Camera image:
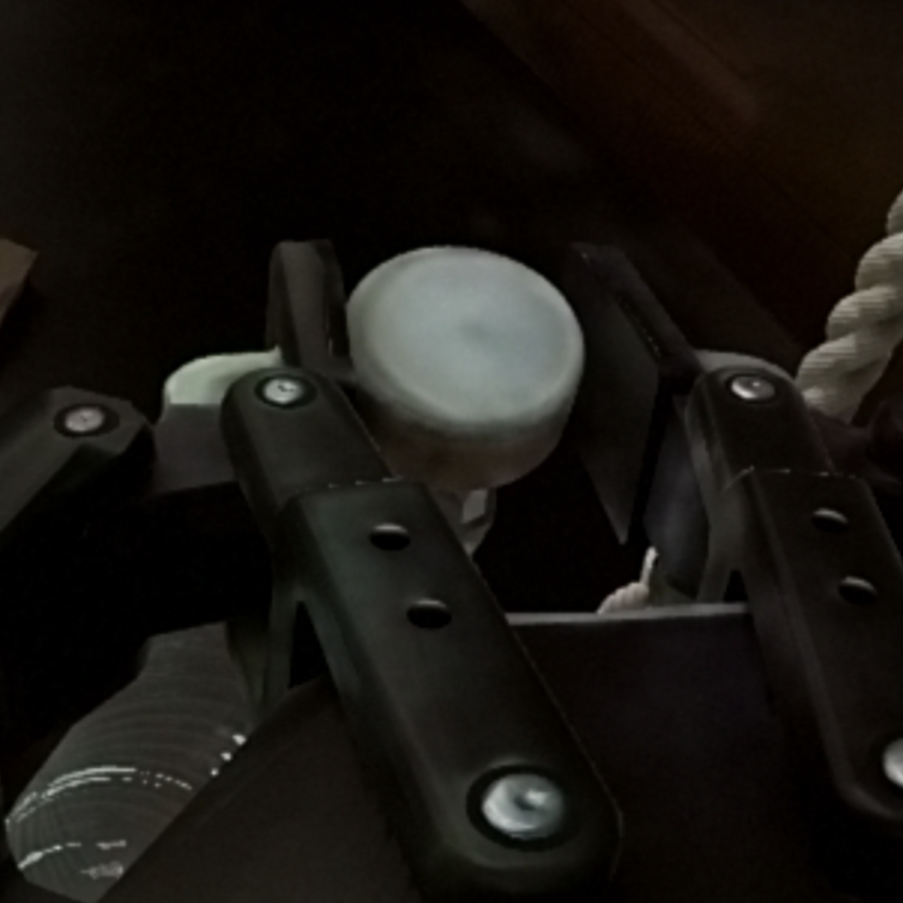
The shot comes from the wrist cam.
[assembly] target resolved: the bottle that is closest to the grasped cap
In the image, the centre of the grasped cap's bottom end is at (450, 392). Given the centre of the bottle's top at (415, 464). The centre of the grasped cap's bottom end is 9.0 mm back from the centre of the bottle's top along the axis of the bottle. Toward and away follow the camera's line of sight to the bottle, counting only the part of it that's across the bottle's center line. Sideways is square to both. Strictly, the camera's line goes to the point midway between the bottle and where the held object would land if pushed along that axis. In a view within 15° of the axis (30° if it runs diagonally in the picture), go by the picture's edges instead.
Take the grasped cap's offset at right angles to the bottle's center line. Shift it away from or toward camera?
Toward
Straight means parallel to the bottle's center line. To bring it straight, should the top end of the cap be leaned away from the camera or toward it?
Lean it 12 degrees away from the camera.
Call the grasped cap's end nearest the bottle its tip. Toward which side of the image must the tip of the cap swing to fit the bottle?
Left
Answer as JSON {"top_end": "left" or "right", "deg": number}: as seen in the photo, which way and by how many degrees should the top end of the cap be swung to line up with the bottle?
{"top_end": "right", "deg": 11}
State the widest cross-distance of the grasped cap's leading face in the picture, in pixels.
236
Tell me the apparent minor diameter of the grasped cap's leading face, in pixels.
186
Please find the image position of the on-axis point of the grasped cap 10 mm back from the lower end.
(462, 341)
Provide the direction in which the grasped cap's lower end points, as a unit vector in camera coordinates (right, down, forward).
[0.01, 0.69, 0.73]
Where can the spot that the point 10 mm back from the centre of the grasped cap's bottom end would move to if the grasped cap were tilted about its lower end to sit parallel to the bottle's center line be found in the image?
(483, 338)
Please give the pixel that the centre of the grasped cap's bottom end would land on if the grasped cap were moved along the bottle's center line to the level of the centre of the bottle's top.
(423, 438)
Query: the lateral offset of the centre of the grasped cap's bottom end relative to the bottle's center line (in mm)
5.0
